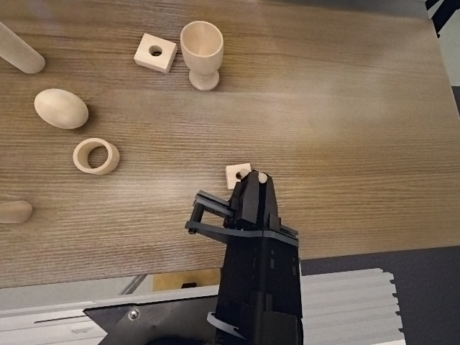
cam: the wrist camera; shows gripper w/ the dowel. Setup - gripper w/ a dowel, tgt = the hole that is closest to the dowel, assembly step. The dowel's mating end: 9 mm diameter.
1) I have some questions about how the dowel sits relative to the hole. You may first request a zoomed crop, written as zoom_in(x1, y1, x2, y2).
zoom_in(200, 110, 300, 210)
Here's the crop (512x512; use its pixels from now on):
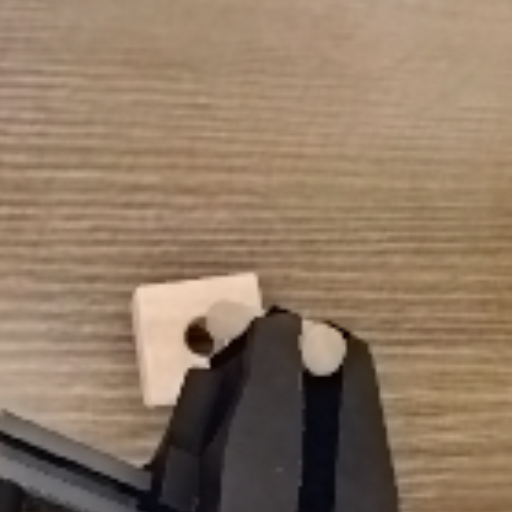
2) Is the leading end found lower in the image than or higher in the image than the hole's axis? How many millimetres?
4 mm higher
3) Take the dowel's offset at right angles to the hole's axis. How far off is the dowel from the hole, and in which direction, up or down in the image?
4 mm up
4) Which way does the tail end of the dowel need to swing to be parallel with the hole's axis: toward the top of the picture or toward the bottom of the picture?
Up
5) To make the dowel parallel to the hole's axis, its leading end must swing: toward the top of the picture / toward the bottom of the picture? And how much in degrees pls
15 degrees down
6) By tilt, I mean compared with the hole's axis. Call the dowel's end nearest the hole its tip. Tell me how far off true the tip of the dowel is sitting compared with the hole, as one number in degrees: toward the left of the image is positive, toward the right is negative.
10°
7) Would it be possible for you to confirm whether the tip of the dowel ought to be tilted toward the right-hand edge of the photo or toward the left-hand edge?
It ought to be tilted toward the right-hand edge.
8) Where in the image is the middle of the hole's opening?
[205, 335]
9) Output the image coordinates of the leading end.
[223, 318]
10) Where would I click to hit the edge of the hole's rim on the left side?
[184, 335]
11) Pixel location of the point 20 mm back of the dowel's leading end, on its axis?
[257, 328]
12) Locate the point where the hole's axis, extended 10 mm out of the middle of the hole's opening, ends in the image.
[213, 329]
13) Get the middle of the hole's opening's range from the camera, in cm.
19.3 cm
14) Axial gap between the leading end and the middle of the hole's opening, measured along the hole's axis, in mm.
Hard to tell when looking along the axis: roughly 0 to 16 mm. A look from the side would help.
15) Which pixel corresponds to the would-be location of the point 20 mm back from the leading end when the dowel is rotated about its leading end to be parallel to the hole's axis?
[242, 303]
